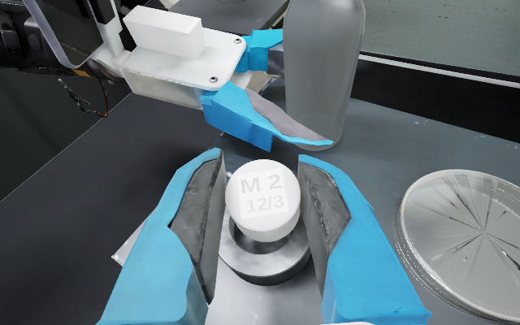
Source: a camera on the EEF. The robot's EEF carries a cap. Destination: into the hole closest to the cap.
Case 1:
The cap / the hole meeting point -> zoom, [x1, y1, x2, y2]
[190, 160, 320, 290]
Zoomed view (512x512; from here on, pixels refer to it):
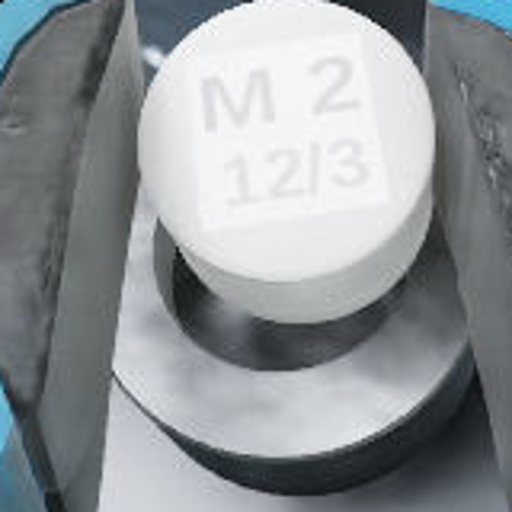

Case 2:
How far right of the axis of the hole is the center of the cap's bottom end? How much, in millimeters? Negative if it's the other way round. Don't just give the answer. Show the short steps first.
Lower end at (299, 185), hole at (281, 236)
Gap along the axis ≈ 13.1 mm
Pushed straight in, it lands at (307, 219)
Its miss has a component of 30.4 px right
Scale that way ≈ 5.99 px/mm
Offset = 30.4 / 5.99 = 5.1 mm
Answer: 5.1

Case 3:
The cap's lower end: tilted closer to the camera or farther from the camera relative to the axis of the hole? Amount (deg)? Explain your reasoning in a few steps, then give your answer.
Lower end at (299, 185)
20 mm back along its center line: (288, 144)
If it were straight, that would be at (284, 124)
The difference has a component of 19.7 px closer to the camera
At about 6.38 px/mm, that's 19.7 / 6.38 = 3.1 mm
Its top leans asin(3.1 / 20) = 9° that way, so its lower end points farther from the camera
Answer: farther, 9 deg

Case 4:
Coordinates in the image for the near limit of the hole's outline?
(316, 366)

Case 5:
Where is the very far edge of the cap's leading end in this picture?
(265, 69)

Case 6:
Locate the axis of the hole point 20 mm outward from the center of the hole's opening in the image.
(264, 185)

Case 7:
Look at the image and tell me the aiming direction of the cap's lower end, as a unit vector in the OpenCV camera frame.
[0.10, 0.45, 0.89]

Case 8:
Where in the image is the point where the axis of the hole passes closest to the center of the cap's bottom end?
(270, 204)
